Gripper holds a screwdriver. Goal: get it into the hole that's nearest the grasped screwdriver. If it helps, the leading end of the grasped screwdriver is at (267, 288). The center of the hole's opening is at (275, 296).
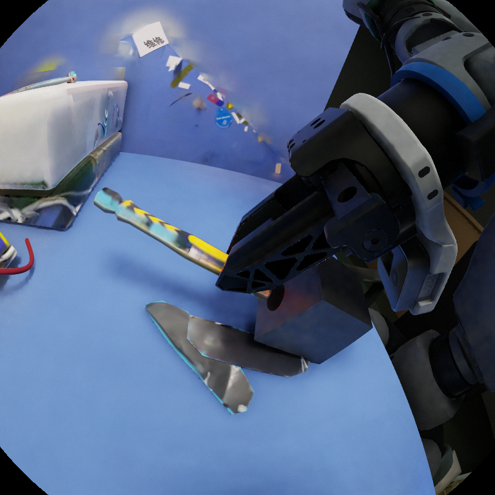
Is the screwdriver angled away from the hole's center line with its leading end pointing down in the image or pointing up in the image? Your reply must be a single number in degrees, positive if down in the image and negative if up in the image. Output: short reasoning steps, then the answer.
Leading end at (267, 288)
50 mm back along its center line: (195, 250)
If it were straight, that would be at (196, 249)
The difference has a component of 1.1 px down in the image
At about 1.76 px/mm, that's 1.1 / 1.76 = 0.6 mm
Its rear end leans asin(0.6 / 50) = 1° that way, so its leading end points up in the image
Final answer: -1
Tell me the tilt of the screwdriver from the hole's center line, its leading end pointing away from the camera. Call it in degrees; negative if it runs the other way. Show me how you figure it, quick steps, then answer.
If it were straight, the screwdriver would be seen about 63° from end-on
It's seen about 65° from end-on
Its rear end leans 65 - 63 = 2° farther from the camera, so its leading end points closer to the camera
Final answer: -2
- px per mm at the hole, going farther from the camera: 0.8
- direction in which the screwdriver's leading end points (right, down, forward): [0.84, 0.48, 0.26]
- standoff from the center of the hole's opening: 8.7 mm
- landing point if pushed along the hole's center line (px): (278, 293)
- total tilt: 2°
